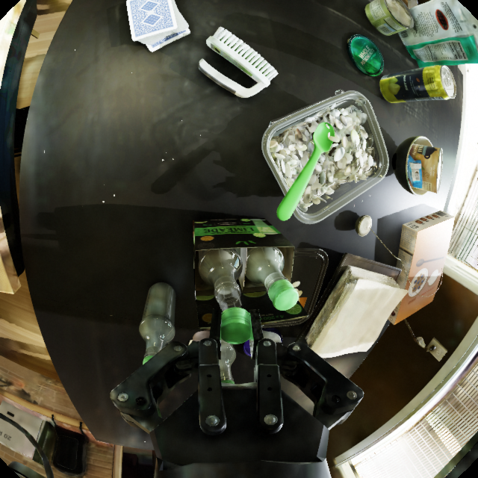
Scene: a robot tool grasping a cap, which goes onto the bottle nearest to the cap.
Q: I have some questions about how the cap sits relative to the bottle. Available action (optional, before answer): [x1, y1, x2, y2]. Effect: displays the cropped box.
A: [170, 270, 270, 370]
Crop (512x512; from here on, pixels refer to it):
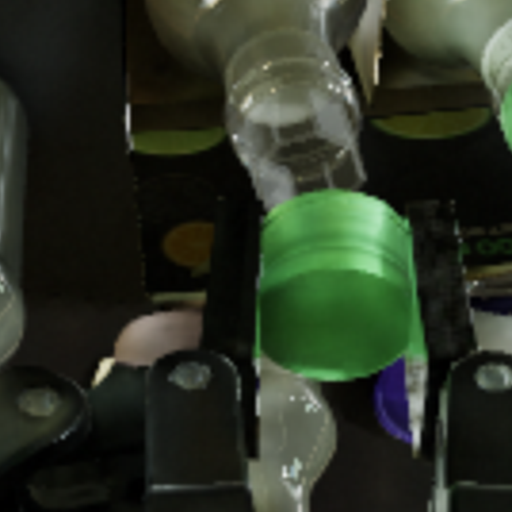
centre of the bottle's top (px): (309, 177)
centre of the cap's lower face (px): (331, 248)
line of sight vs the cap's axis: 43°
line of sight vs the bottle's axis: 40°
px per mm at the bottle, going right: 5.8
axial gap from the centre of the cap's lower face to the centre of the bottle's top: 18.8 mm
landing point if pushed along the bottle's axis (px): (311, 176)
